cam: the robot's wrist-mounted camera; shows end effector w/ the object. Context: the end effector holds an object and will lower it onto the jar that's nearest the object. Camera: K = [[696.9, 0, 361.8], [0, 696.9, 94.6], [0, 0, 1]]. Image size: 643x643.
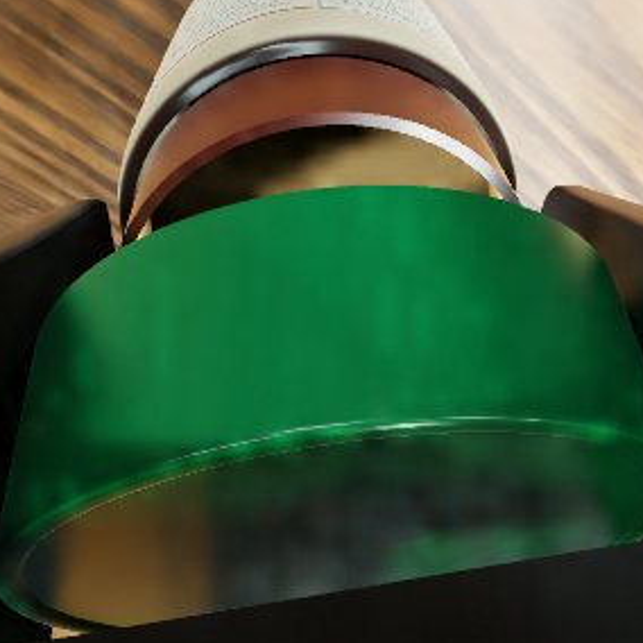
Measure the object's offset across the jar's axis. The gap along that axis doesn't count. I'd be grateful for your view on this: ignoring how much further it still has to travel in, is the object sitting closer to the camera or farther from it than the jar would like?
closer

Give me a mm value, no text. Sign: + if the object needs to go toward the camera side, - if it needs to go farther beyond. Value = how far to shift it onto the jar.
-2.5

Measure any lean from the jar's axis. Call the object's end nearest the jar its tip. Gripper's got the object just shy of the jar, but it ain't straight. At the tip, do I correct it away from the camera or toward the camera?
Away

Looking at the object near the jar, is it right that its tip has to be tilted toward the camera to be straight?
No
